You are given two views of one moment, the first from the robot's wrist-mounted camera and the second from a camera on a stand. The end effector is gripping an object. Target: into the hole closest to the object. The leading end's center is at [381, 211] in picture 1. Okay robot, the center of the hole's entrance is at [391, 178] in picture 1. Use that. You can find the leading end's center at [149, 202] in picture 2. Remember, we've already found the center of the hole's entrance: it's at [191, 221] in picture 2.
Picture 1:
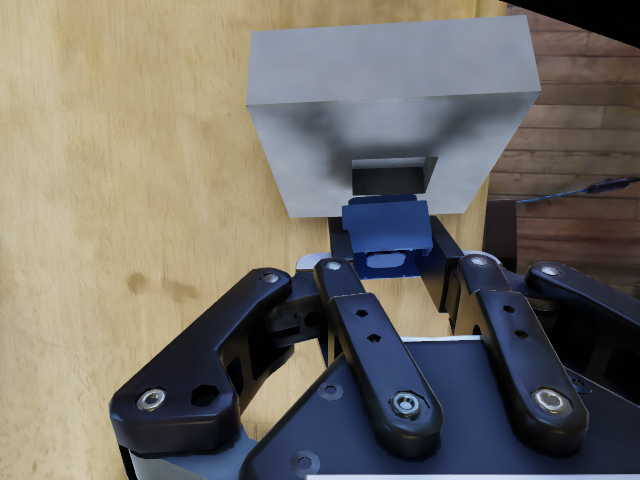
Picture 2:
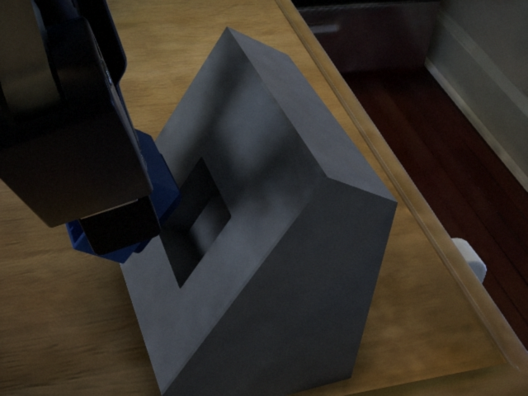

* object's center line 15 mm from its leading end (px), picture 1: [384, 244]
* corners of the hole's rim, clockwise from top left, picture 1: [352, 159], [438, 156], [425, 193], [352, 195]
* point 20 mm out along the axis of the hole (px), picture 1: [394, 222]
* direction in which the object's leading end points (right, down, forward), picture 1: [-0.02, -0.91, 0.42]
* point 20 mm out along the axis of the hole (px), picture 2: [139, 207]
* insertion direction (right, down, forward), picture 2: [0.77, 0.24, 0.59]
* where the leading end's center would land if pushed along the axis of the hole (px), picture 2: [186, 213]
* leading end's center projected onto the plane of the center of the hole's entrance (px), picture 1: [379, 179]
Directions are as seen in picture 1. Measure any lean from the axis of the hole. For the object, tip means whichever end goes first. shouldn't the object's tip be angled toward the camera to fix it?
yes
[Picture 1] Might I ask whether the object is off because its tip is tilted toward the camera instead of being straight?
No
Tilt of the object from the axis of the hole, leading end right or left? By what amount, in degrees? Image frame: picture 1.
2.6° left
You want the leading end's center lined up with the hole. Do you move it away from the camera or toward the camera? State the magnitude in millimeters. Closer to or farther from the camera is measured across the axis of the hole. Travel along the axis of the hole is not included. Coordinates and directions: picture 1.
0 mm
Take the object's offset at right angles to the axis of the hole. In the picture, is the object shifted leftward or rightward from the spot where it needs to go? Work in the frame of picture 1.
It's shifted leftward.
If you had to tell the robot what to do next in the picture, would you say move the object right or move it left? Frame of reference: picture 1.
I'd say move it right.
